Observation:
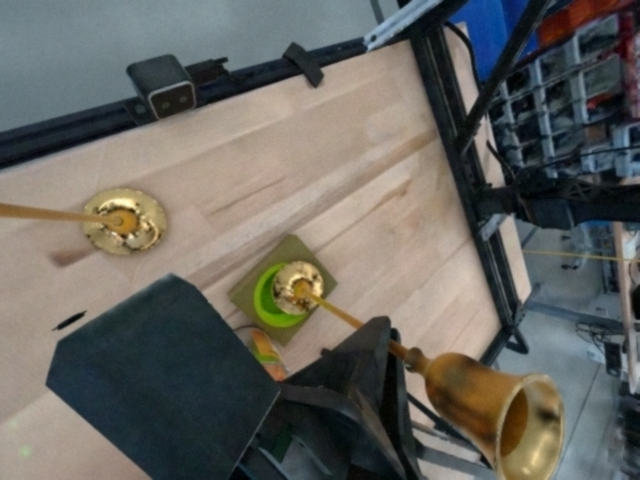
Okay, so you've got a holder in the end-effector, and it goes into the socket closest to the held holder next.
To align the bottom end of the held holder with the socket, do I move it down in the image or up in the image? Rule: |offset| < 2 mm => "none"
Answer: Down

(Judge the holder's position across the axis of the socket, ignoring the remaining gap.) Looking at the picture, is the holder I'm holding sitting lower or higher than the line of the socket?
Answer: higher

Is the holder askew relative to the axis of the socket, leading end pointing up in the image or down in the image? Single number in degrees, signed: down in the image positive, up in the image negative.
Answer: 4

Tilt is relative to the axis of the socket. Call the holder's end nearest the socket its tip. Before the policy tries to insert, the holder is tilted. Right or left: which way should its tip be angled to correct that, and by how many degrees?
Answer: Left, 6 degrees

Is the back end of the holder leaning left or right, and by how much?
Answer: Left, 6°
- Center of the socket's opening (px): (287, 294)
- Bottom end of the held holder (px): (298, 287)
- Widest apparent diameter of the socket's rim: 56 px
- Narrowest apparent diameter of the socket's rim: 49 px
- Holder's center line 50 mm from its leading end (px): (310, 295)
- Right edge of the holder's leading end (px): (322, 284)

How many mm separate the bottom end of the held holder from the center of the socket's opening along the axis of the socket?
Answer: Can't tell exactly from this far: about 0 to 19 mm. A closer look would help.
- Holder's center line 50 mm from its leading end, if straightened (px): (315, 298)
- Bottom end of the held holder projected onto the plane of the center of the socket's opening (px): (296, 286)
